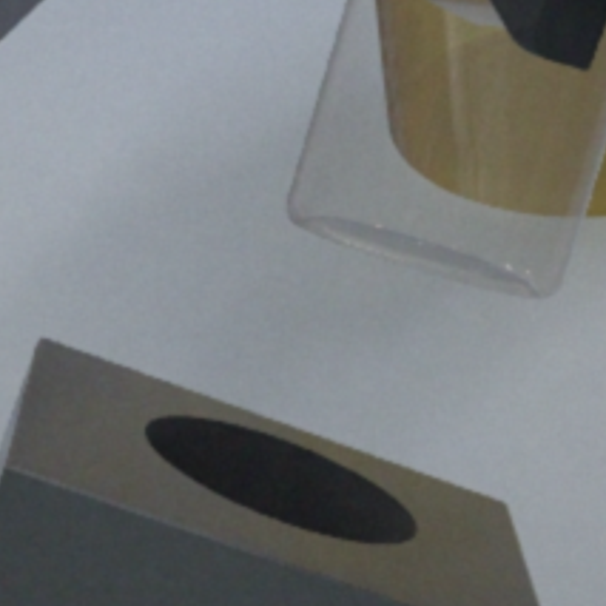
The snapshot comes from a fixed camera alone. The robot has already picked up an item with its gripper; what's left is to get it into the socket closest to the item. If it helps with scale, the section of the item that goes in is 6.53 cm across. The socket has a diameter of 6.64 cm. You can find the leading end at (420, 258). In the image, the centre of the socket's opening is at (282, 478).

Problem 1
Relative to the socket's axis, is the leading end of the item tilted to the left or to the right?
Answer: right
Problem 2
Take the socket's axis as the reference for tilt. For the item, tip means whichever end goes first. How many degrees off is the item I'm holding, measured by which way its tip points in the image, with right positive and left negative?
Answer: 5°
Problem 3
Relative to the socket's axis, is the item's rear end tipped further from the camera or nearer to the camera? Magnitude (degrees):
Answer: further, 5 deg
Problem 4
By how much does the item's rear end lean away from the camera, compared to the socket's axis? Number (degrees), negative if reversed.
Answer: 5
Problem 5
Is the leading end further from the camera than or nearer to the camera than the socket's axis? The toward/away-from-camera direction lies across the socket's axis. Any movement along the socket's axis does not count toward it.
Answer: further
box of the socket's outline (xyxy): [145, 416, 417, 544]
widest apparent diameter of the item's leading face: 281 px
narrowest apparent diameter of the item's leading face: 25 px
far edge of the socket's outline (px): (296, 444)
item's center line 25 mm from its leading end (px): (452, 152)
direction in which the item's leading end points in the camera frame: [-0.29, 0.95, 0.15]
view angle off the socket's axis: 75 deg
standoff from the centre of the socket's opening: 57.5 mm
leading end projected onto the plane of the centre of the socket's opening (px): (329, 485)
